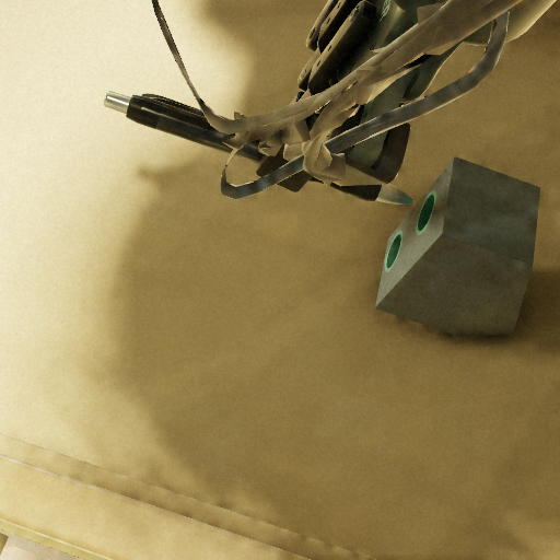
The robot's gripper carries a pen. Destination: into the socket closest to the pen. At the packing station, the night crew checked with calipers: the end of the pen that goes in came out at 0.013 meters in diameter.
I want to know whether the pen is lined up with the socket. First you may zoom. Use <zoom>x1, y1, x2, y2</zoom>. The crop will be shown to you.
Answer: <zoom>310, 140, 440, 270</zoom>
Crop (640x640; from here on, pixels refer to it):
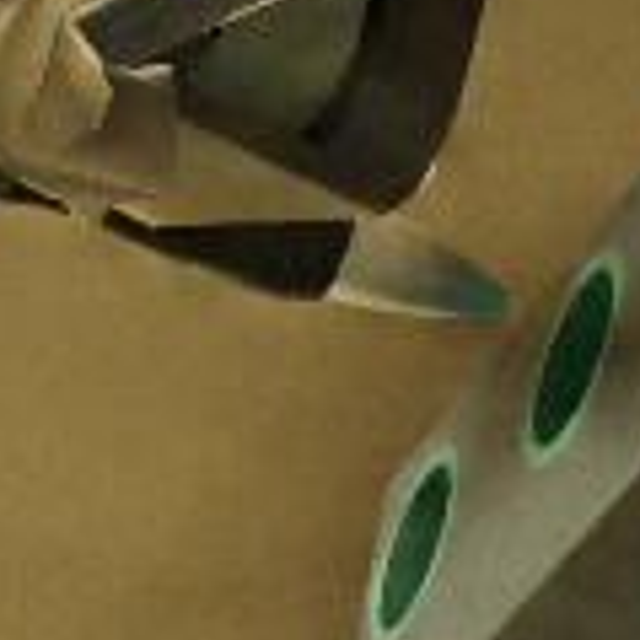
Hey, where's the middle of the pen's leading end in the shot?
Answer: [506, 302]
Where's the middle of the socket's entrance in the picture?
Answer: [572, 358]
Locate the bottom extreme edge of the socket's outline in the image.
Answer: [539, 448]
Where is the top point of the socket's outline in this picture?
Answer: [605, 268]
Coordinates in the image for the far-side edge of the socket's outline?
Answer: [549, 349]
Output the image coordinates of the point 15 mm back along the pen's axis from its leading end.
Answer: [355, 252]
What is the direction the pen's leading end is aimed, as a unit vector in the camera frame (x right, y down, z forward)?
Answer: [0.94, 0.30, 0.14]
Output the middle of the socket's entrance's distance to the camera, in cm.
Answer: 42.3 cm
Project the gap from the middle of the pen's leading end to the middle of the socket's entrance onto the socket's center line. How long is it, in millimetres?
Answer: 5.8 mm
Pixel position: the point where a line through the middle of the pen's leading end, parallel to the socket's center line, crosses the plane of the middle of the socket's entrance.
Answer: [564, 323]
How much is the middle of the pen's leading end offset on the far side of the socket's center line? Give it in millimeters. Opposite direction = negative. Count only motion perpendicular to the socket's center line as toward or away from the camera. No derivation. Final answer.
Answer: 6.9
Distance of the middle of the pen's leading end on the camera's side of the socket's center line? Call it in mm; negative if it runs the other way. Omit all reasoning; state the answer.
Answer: -6.9
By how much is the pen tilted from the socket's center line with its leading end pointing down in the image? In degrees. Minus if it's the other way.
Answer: -1
